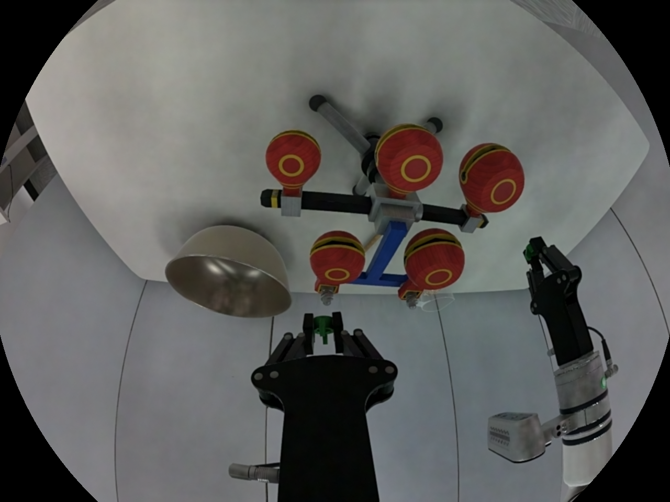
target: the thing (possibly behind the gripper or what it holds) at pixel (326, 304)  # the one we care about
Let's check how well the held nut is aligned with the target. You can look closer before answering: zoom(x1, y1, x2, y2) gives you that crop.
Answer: zoom(260, 290, 360, 390)
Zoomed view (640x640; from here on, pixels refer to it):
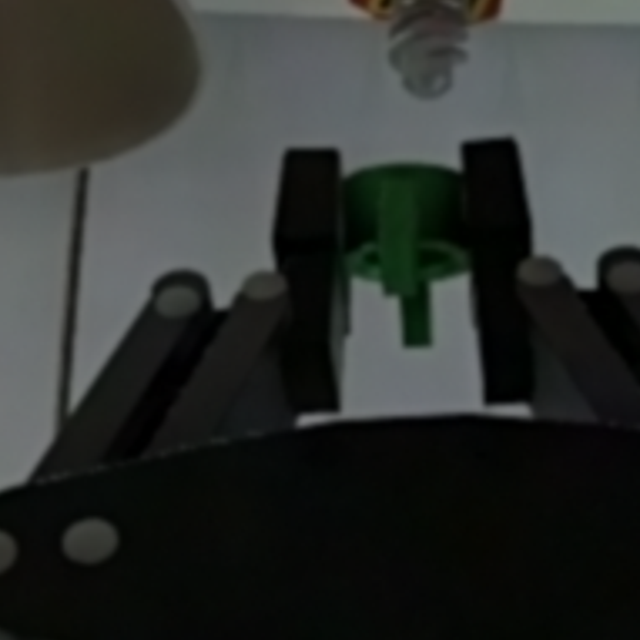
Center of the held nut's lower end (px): (405,185)
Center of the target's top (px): (427,93)
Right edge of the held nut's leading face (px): (474,183)
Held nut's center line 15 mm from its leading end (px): (408,294)
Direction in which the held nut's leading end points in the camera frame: [-0.04, -0.80, 0.60]
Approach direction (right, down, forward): [-0.01, -0.80, 0.59]
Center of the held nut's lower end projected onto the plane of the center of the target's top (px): (406,93)
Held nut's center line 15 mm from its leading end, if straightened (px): (404,294)
